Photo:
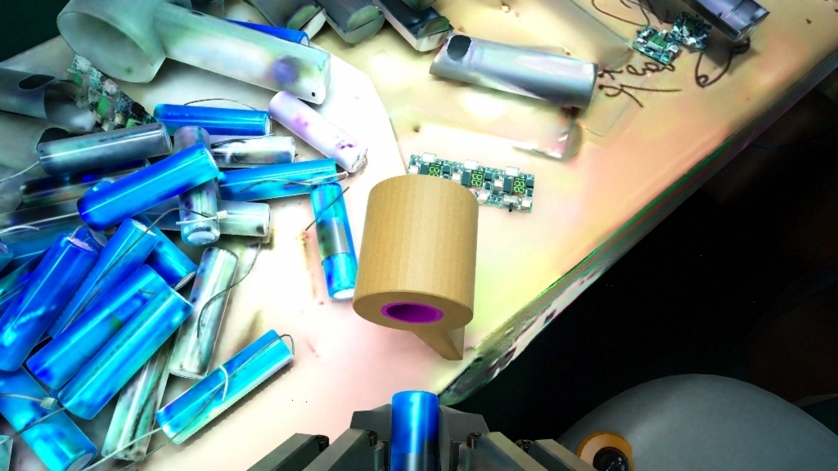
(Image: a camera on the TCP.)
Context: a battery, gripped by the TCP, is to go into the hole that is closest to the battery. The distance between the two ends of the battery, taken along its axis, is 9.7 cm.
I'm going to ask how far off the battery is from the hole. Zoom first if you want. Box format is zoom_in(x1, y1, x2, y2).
zoom_in(290, 201, 560, 471)
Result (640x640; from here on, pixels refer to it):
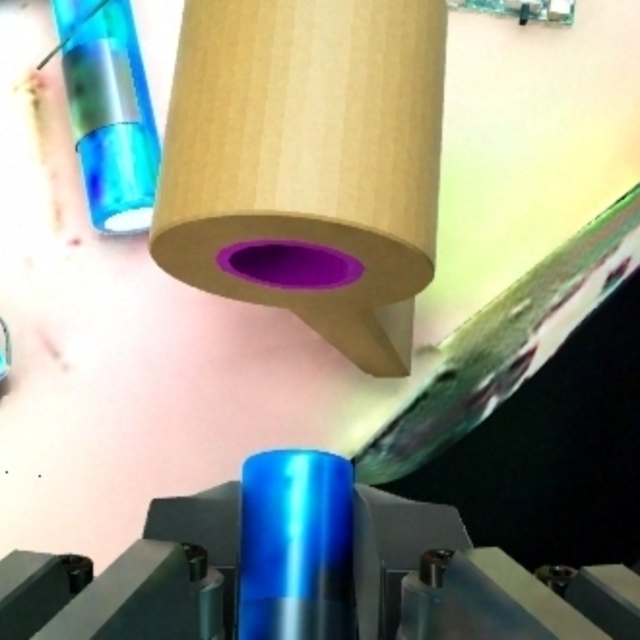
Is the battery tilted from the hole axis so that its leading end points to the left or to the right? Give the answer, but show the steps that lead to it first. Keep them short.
Leading end at [297, 461]
20 mm back along its center line: [294, 593]
If it were straight, that would be at [285, 593]
The difference has a component of 8.7 px to the right
At about 6.53 px/mm, that's 8.7 / 6.53 = 1.3 mm
Its rear end leans asin(1.3 / 20) = 4° that way, so its leading end points to the left
Answer: left
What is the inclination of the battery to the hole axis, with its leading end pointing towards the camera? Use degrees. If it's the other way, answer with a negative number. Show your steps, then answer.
If it were straight, the battery would be seen about 79° from end-on
It's seen about 76° from end-on
Its rear end leans 79 - 76 = 3° nearer to the camera, so its leading end points further from the camera
Answer: -3
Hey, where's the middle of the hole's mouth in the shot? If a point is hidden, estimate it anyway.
[290, 266]
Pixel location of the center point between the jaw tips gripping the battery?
[295, 499]
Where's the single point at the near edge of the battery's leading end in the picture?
[299, 446]
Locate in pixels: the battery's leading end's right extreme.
[354, 463]
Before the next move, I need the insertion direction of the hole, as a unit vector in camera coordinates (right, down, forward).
[0.09, -0.89, 0.45]
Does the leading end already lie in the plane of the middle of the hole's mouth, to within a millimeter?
no
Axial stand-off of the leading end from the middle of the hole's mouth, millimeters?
32.3 mm
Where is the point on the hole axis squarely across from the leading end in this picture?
[271, 459]
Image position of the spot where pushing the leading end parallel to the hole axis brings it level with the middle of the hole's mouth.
[315, 269]
